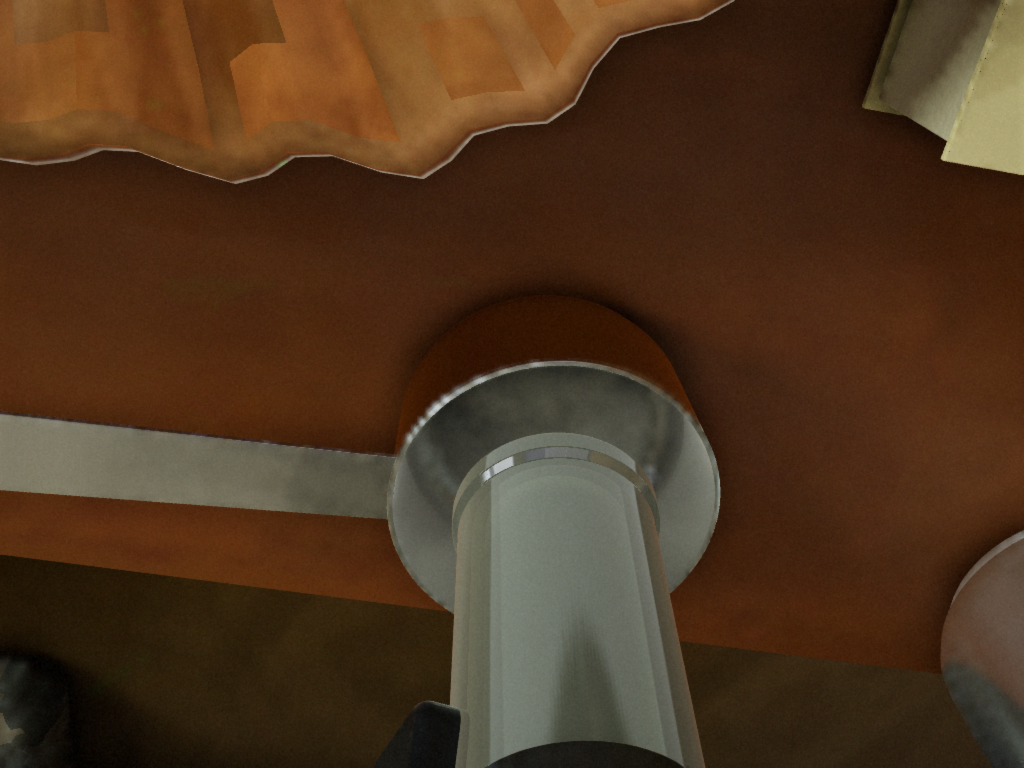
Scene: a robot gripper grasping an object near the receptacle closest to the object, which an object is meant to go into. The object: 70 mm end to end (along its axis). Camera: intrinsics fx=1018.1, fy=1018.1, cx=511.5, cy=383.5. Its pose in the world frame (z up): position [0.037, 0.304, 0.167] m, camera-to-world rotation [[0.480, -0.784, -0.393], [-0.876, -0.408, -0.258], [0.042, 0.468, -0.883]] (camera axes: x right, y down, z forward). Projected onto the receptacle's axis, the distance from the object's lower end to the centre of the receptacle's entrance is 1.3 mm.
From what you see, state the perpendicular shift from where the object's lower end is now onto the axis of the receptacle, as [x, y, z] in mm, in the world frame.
[0.1, 0.0, 0.0]
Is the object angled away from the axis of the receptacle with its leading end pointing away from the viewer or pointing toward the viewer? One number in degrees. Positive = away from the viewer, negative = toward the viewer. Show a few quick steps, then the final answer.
If it were straight, the object would be seen about 36° from end-on
It's seen about 39° from end-on
Its rear end leans 39 - 36 = 3° away from the viewer, so its leading end points toward the viewer
Answer: -3
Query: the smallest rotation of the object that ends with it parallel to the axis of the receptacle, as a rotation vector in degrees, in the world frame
[-1, 4, 0]
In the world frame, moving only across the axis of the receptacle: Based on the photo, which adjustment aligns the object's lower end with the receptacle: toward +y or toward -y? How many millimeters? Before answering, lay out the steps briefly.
Move to the right ≈ 0.0 mm, along [0.59, -0.81, 0.00]
Move away from the viewer ≈ -0.1 mm, along [-0.81, -0.59, 0.00]
y: 0.0 × -0.81 + -0.1 × -0.59 = 0.1 mm
Answer: +y, 0.1 mm
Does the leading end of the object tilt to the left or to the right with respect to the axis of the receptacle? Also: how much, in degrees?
right, 2 deg
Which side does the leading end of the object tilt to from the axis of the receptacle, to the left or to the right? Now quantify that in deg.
right, 2 deg
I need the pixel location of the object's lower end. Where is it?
(554, 515)
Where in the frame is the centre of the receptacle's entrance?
(554, 510)
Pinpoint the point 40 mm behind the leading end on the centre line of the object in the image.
(570, 714)
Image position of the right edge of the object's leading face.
(656, 504)
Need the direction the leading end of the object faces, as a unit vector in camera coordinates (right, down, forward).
[-0.01, -0.53, 0.85]
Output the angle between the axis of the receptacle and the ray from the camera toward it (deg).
35 deg
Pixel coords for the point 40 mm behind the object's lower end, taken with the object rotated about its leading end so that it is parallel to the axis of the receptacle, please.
(579, 698)
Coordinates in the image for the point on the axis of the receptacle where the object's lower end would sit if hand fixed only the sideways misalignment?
(554, 514)
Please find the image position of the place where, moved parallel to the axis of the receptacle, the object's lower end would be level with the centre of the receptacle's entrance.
(554, 510)
